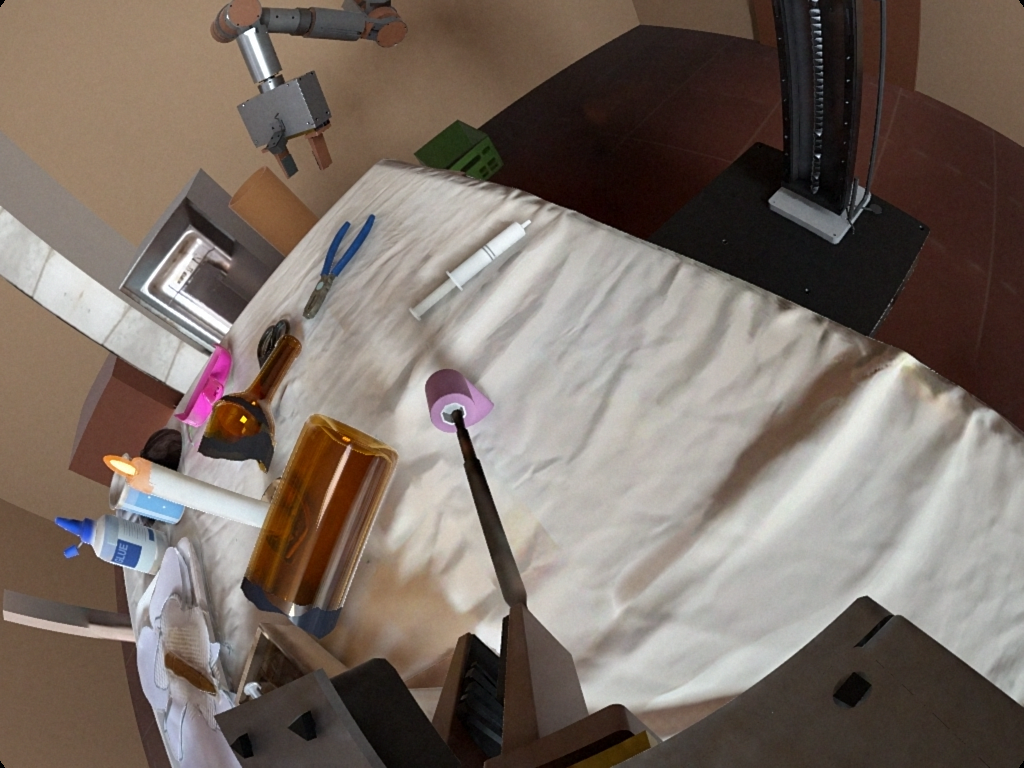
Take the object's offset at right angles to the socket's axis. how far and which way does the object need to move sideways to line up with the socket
2 mm left

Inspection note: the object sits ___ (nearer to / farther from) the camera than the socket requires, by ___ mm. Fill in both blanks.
Nearer to, 2 mm
